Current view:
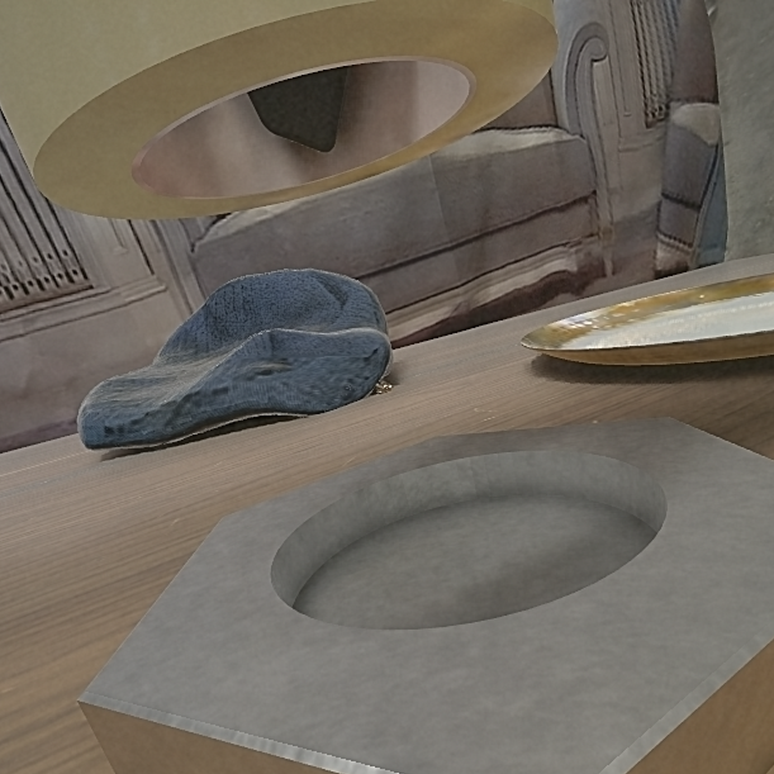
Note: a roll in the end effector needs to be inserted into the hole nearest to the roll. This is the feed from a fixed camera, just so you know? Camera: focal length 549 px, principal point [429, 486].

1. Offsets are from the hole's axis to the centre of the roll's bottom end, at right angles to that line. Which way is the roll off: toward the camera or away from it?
Toward the camera, 3.9 mm.
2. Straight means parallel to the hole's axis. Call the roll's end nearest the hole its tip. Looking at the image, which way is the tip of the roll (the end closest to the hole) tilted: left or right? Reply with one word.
right
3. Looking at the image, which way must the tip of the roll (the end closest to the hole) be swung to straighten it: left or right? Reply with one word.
left
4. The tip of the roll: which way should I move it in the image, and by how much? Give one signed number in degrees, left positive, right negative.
3°
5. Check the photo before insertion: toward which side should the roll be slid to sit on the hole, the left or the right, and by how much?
The right, 10.1 mm
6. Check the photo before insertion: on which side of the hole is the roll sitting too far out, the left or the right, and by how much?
The left, 10.1 mm
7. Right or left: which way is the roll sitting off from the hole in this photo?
left
